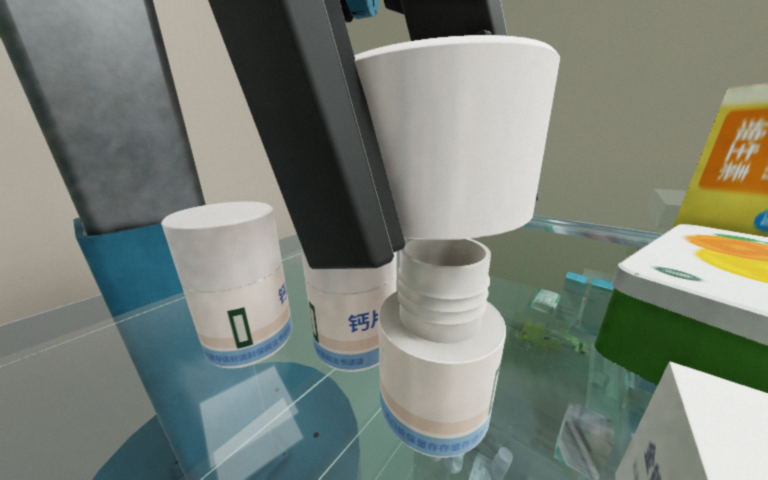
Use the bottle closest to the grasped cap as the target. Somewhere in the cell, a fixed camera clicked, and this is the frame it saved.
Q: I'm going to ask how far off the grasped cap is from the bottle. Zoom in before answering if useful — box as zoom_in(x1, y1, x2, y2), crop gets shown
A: zoom_in(260, 40, 700, 480)
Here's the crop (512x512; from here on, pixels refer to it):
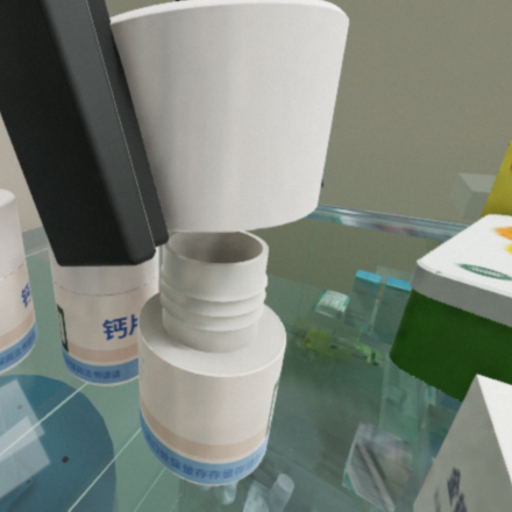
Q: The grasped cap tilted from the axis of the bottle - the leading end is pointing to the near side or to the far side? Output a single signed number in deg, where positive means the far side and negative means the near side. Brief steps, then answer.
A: If it were straight, the grasped cap would be seen about 76° from end-on
It's seen about 75° from end-on
Its rear end leans 76 - 75 = 1° to the near side, so its leading end points to the far side
Final answer: 1
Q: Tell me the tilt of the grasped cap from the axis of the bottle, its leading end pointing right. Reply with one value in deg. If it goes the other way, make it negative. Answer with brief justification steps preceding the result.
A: Leading end at (199, 195)
20 mm back along its center line: (203, 81)
If it were straight, that would be at (205, 81)
The difference has a component of 2.8 px left
At about 5.94 px/mm, that's 2.8 / 5.94 = 0.5 mm
Its rear end leans asin(0.5 / 20) = 1° that way, so its leading end points right
Final answer: 1
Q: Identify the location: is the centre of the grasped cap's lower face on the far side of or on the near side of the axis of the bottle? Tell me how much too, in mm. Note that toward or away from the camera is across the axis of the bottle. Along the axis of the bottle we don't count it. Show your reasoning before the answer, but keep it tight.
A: Leading end at (199, 195), bottle at (214, 243)
Gap along the axis ≈ 16.0 mm
Pushed straight on, it lands at (196, 268)
Its miss has a component of 26.5 px to the near side
Scale that way ≈ 1.78 px/mm
Offset = 26.5 / 1.78 = 14.9 mm
Final answer: near side, 14.9 mm
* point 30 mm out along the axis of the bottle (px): (223, 117)
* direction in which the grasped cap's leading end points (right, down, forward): [0.04, 0.93, 0.37]
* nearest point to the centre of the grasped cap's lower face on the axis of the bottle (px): (218, 180)
